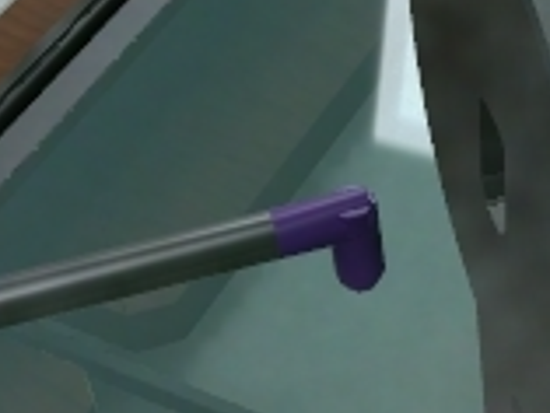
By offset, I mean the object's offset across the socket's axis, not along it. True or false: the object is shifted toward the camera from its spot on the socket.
False

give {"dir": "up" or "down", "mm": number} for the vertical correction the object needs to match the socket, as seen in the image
{"dir": "up", "mm": 4}

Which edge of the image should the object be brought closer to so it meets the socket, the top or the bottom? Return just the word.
top

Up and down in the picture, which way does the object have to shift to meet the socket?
Up
